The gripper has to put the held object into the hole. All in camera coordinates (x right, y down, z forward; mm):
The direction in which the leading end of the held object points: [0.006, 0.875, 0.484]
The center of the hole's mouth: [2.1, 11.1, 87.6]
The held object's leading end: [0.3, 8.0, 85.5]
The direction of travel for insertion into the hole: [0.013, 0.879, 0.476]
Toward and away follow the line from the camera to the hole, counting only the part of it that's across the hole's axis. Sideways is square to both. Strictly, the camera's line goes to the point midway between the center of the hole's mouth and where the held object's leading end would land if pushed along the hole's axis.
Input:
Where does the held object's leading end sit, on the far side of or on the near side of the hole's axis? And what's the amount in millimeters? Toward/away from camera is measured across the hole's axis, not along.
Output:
0 mm

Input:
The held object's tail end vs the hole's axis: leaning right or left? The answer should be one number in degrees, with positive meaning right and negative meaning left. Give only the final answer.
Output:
0

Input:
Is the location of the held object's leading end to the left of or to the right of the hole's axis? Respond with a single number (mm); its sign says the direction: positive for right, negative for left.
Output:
-2

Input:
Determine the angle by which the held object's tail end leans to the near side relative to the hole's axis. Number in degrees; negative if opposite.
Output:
0
